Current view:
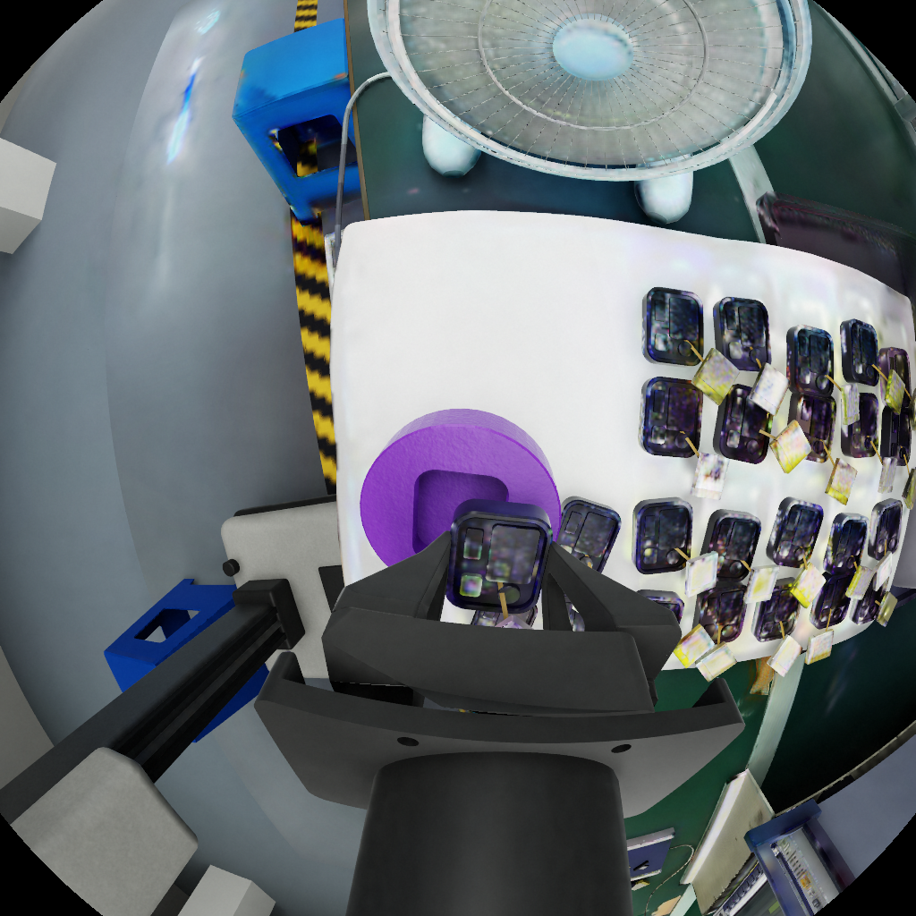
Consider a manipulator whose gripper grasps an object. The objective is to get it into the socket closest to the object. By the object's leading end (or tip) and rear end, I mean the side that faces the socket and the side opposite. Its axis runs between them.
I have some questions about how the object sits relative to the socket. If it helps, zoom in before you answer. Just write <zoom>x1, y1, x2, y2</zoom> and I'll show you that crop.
<zoom>340, 410, 620, 690</zoom>
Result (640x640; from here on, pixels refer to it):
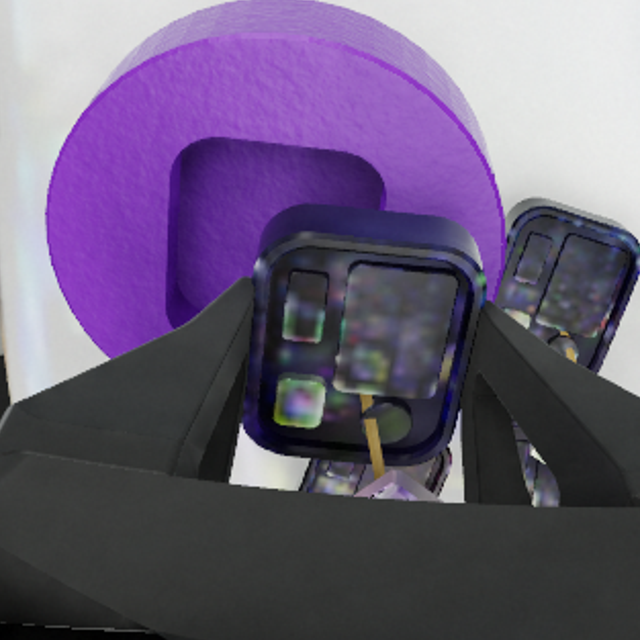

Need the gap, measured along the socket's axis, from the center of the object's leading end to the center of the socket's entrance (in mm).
17 mm

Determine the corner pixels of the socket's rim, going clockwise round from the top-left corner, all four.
(171, 130), (393, 156), (358, 367), (164, 343)

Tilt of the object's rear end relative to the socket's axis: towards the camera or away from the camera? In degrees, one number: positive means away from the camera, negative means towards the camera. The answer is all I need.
-4

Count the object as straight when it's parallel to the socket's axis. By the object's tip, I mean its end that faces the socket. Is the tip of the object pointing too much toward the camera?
No

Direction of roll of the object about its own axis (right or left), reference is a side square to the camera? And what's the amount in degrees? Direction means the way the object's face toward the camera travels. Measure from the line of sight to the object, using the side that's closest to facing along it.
Right, 8°

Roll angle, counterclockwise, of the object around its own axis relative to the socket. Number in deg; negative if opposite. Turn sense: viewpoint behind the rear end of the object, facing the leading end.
0

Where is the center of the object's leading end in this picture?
(358, 323)

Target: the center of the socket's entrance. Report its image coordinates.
(270, 258)

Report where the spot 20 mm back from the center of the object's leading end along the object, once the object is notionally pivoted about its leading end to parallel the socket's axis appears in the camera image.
(356, 392)

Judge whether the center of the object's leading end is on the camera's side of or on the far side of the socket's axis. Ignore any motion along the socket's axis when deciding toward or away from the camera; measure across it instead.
Far side

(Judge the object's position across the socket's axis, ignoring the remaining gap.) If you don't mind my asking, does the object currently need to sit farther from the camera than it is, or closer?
closer

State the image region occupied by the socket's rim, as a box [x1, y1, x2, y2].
[164, 130, 393, 367]

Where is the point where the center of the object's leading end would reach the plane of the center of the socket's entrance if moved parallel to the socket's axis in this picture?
(359, 272)

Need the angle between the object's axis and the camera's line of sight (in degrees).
33°

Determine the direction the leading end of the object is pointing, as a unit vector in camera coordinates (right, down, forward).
[0.08, -0.34, 0.94]

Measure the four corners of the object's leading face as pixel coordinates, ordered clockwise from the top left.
(263, 195), (487, 218), (440, 431), (243, 412)

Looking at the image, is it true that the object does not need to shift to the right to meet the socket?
Yes
